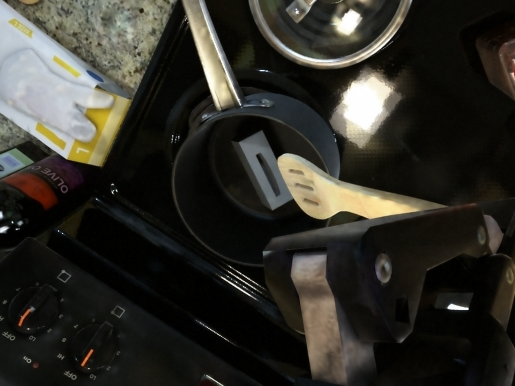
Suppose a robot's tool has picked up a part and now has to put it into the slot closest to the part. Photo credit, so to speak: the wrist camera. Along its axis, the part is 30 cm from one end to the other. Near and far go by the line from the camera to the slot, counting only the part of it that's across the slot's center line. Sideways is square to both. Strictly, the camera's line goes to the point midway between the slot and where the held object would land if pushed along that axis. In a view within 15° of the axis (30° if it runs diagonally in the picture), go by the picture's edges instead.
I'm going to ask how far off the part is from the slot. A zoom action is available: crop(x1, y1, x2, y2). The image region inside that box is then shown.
crop(220, 110, 410, 300)
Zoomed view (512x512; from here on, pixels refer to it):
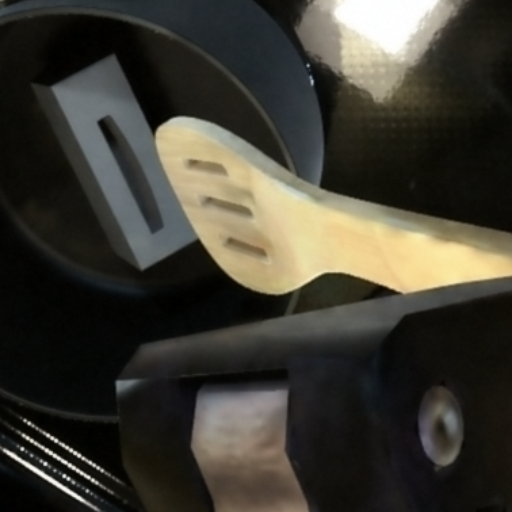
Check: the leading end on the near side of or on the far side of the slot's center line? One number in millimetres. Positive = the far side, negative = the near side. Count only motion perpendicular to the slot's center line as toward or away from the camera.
-14.6
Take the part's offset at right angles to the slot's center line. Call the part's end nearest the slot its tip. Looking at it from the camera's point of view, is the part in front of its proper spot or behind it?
front
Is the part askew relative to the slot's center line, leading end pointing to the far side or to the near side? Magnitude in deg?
1° to the far side
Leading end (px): [181, 189]
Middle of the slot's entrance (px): [133, 173]
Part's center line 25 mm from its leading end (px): [205, 197]
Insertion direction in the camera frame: [-0.26, -0.15, 0.95]
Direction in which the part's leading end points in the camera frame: [-0.25, -0.13, 0.96]
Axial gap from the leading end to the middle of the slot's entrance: 101.6 mm
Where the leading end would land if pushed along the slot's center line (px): [103, 158]
